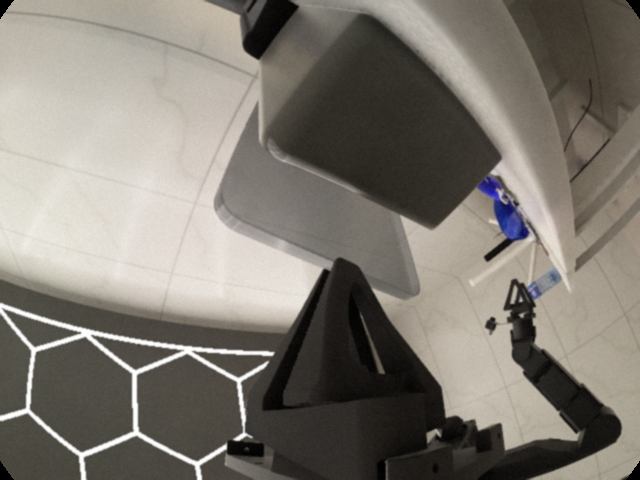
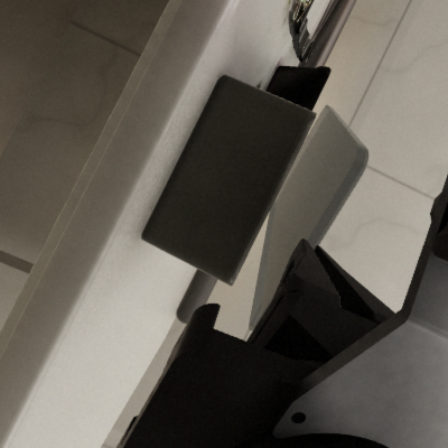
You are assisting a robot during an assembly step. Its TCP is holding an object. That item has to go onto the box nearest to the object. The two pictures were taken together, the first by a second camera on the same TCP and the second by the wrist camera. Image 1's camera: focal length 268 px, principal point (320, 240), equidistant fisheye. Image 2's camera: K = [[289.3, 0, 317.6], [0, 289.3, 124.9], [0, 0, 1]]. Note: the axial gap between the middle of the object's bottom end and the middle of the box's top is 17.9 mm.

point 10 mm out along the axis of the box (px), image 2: (289, 178)
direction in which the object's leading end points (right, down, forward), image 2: [-0.87, -0.47, -0.16]
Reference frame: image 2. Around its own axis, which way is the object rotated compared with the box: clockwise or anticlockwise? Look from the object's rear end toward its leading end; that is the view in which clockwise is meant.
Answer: anticlockwise
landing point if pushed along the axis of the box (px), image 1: (347, 141)
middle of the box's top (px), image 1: (334, 122)
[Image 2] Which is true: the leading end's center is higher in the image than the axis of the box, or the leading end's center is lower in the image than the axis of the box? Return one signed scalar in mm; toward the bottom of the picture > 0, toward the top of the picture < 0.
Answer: 0.7
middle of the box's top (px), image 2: (281, 174)
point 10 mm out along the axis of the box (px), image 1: (327, 131)
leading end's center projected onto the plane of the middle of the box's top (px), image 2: (281, 175)
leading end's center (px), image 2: (299, 183)
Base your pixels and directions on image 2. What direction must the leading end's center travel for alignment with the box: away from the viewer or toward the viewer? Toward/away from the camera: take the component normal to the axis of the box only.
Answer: away
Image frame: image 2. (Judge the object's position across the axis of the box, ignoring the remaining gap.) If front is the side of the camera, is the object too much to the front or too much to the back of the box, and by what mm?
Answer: Too much to the front, 28.0 mm.
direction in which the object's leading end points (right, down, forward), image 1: [0.60, -0.53, -0.60]
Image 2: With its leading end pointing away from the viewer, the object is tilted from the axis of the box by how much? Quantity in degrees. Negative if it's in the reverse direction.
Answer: -5
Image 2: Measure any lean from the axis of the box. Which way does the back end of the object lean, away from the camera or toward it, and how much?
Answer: Away from the camera, 5 degrees.
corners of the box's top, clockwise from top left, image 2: (307, 113), (318, 112), (228, 294), (262, 204)
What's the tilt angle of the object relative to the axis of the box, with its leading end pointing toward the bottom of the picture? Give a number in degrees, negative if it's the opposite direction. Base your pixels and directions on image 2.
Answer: -1
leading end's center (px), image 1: (333, 158)
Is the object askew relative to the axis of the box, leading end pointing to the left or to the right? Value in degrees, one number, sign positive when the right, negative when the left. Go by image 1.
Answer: 4
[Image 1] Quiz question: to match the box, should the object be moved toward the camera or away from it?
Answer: Away from it
